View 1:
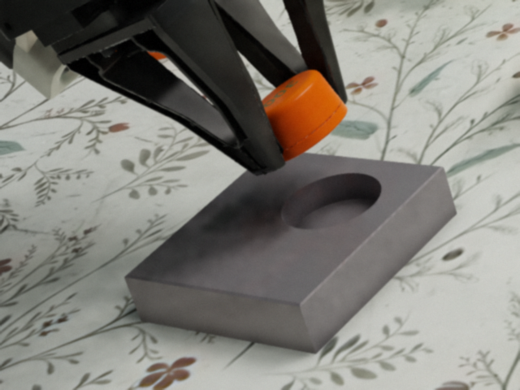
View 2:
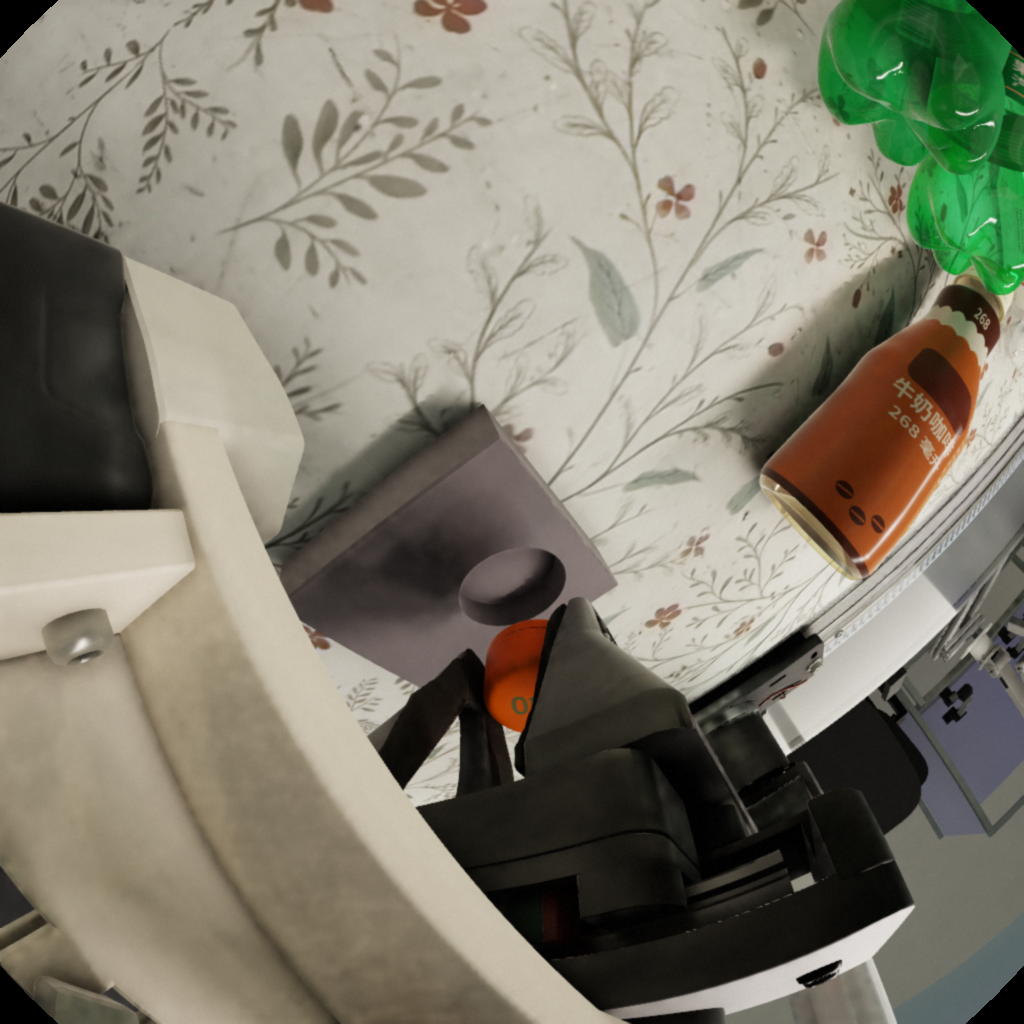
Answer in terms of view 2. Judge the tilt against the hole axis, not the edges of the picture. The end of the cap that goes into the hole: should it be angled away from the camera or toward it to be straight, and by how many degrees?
Toward the camera, 19°

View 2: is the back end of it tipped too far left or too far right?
left

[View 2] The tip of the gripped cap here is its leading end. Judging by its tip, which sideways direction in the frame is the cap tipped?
Right

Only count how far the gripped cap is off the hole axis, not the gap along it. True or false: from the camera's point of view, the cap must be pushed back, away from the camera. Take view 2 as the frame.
False

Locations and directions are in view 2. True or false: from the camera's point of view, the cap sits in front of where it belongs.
False

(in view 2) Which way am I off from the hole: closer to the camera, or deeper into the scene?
Deeper into the scene.
